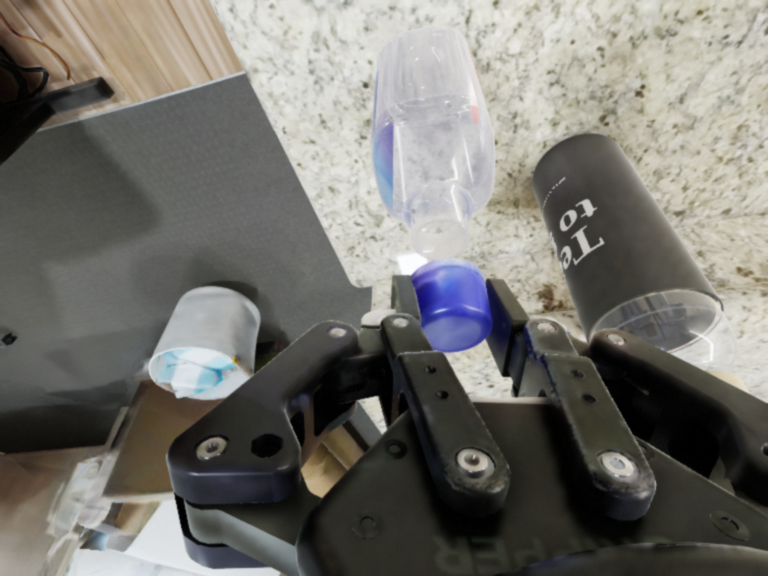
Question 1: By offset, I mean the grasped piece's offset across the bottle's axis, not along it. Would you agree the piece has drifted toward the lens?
No
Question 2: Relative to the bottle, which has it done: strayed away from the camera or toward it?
away
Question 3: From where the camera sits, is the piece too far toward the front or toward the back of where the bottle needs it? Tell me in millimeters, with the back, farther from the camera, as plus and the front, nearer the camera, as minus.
+1.7 mm
